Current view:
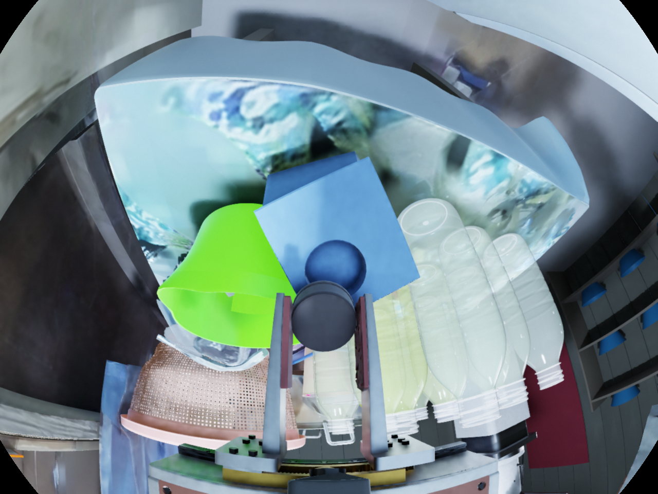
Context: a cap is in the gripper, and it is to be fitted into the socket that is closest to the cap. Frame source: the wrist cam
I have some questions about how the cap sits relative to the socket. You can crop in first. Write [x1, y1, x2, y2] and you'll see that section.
[230, 190, 430, 390]
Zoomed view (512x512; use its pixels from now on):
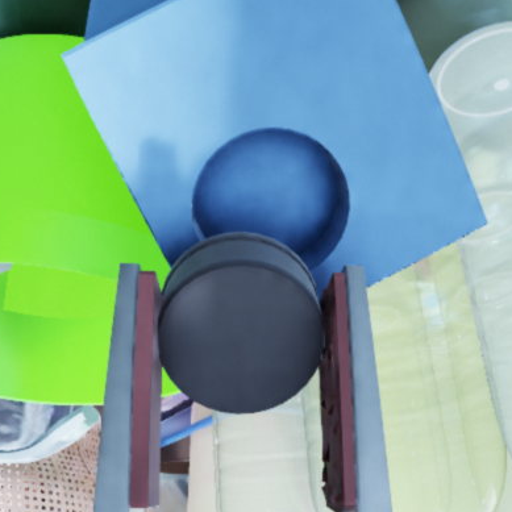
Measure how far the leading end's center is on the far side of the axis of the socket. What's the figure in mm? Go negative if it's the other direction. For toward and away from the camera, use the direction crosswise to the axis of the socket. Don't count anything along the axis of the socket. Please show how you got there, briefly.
Leading end at (239, 305), socket at (271, 207)
Gap along the axis ≈ 4.7 mm
Pushed straight in, it lands at (237, 297)
Its miss has a component of 75.8 px away from the camera
Scale that way ≈ 4.37 px/mm
Offset = 75.8 / 4.37 = 17.3 mm
So: 17.3
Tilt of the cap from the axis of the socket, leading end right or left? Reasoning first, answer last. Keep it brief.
Leading end at (239, 305)
20 mm back along its center line: (241, 345)
If it were straight, that would be at (247, 344)
The difference has a component of 5.8 px left
At about 5.36 px/mm, that's 5.8 / 5.36 = 1.1 mm
Its rear end leans asin(1.1 / 20) = 3° that way, so its leading end points right
So: right
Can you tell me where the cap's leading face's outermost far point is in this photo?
(261, 371)
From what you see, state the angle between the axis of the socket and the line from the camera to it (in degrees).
15 degrees
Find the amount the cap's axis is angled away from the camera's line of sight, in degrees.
22 degrees
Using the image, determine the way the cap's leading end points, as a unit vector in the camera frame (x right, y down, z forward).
[-0.04, -0.14, 0.99]
